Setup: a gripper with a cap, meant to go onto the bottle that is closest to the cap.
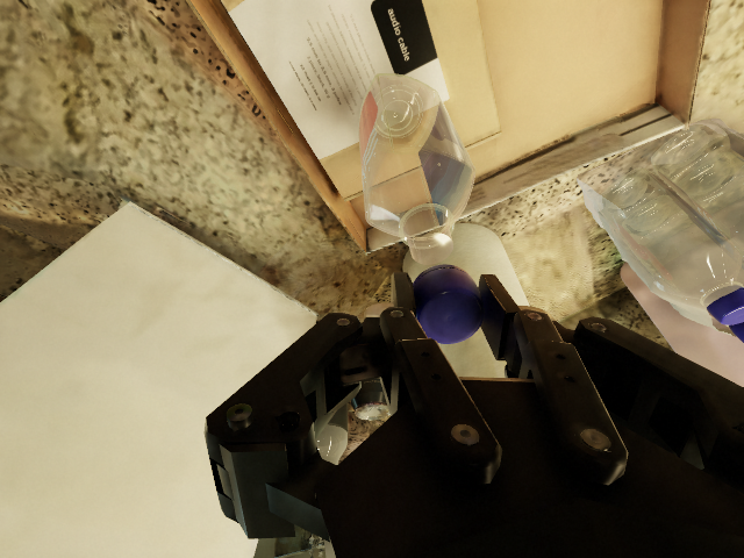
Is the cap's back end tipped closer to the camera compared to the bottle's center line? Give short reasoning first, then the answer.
Leading end at (442, 292)
20 mm back along its center line: (449, 316)
If it were straight, that would be at (451, 327)
The difference has a component of 8.7 px closer to the camera
At about 1.36 px/mm, that's 8.7 / 1.36 = 6.4 mm
Its back end leans asin(6.4 / 20) = 19° that way, so its leading end points farther from the camera
So: Yes
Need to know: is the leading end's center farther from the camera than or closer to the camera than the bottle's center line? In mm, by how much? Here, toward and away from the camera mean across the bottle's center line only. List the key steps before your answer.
Leading end at (442, 292), bottle at (432, 249)
Gap along the axis ≈ 32.8 mm
Pushed straight on, it lands at (430, 245)
Its miss has a component of 4.8 px closer to the camera
Scale that way ≈ 1.37 px/mm
Offset = 4.8 / 1.37 = 3.5 mm
So: Closer, 3.5 mm
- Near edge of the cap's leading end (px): (434, 264)
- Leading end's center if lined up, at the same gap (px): (444, 296)
